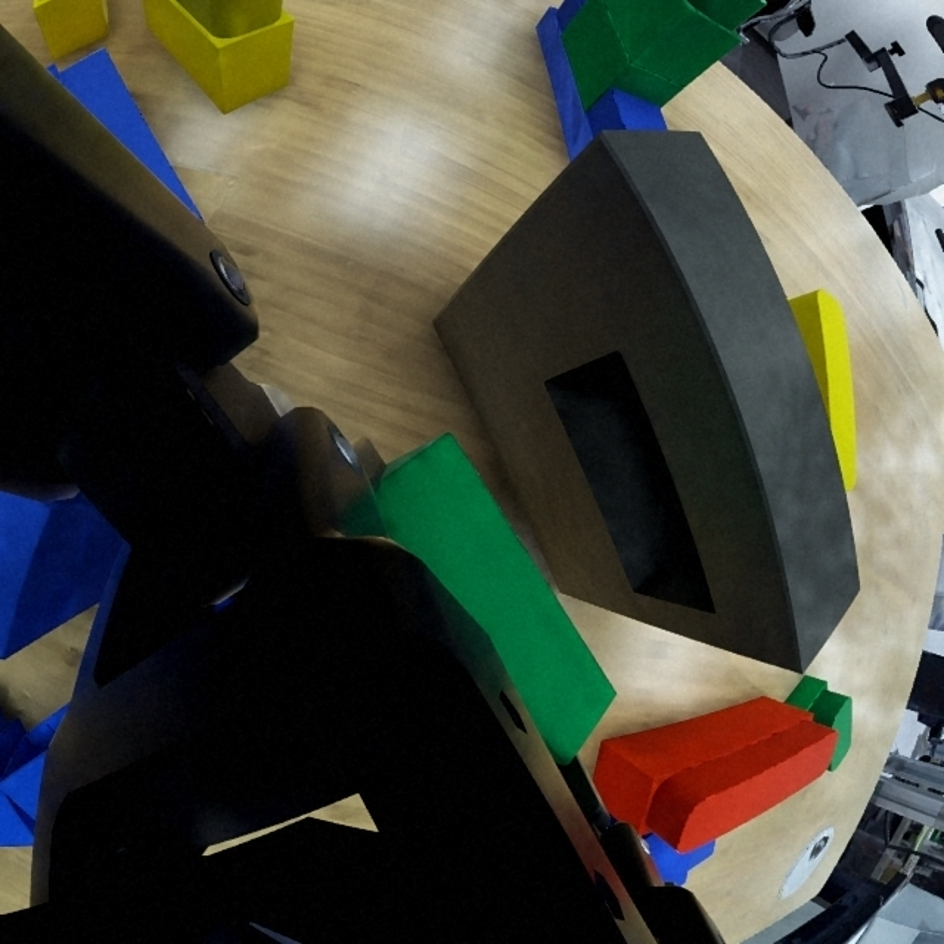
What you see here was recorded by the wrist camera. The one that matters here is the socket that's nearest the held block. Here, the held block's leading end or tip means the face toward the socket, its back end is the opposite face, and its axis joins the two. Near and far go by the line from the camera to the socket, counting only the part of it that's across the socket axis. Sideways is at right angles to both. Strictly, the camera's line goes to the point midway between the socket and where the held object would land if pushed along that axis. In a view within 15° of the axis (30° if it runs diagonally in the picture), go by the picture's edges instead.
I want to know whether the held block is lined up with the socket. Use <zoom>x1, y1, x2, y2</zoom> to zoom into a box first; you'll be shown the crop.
<zoom>210, 340, 790, 920</zoom>
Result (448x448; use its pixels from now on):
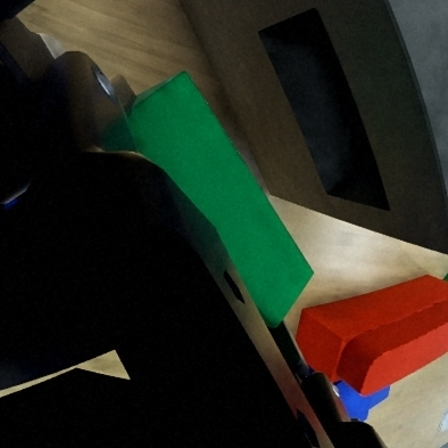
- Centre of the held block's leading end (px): (219, 188)
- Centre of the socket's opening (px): (324, 117)
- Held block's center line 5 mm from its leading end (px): (207, 200)
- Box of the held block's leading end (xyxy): [126, 69, 315, 273]
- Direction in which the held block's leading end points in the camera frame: [0.63, -0.52, 0.58]
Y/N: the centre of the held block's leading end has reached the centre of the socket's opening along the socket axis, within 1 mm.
No
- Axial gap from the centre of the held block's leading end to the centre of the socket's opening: 39.5 mm
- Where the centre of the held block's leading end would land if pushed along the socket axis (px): (326, 118)
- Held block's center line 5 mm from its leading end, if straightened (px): (203, 198)
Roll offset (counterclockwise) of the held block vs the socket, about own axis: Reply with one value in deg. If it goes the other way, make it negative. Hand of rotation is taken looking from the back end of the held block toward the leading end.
1
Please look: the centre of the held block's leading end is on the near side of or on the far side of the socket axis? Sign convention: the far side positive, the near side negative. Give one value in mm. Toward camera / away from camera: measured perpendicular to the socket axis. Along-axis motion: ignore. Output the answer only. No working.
-0.6
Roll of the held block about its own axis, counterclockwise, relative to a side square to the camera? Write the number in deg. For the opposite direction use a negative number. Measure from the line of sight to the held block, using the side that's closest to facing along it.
-26
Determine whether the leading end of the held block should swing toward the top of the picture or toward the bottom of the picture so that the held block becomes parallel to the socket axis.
Down
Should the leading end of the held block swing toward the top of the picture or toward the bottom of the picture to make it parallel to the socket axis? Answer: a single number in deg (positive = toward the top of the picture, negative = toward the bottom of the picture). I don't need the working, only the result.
-13
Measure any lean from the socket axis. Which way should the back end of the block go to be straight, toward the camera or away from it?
Away from the camera, by 15°.
